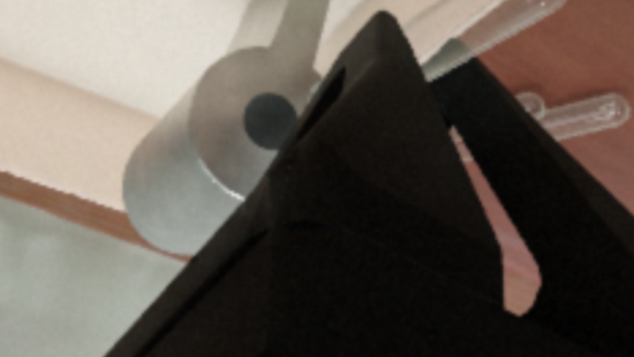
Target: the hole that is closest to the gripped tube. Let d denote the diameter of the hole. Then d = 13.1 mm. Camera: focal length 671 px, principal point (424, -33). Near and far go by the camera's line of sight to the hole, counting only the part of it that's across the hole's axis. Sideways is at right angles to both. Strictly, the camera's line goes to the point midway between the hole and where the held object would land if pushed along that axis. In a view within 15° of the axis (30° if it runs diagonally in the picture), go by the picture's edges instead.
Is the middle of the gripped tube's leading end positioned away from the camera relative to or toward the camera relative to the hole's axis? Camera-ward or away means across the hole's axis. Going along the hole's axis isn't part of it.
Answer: away
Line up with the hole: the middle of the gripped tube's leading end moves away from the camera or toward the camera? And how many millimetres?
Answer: toward, 9 mm
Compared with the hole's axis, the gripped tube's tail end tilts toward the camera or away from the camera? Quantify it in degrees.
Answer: toward, 3.8°
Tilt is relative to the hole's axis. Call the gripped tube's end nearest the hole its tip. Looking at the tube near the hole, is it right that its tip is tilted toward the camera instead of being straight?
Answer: No
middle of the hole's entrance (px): (271, 121)
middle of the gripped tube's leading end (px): (331, 105)
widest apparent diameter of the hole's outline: 59 px
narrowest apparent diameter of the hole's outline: 54 px
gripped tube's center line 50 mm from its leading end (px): (463, 23)
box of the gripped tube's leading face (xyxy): [307, 80, 354, 131]
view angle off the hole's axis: 30.1°
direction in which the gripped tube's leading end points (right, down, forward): [-0.55, 0.43, 0.72]
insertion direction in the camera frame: [-0.57, 0.48, 0.67]
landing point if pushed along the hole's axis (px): (314, 117)
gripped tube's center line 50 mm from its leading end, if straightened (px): (467, 6)
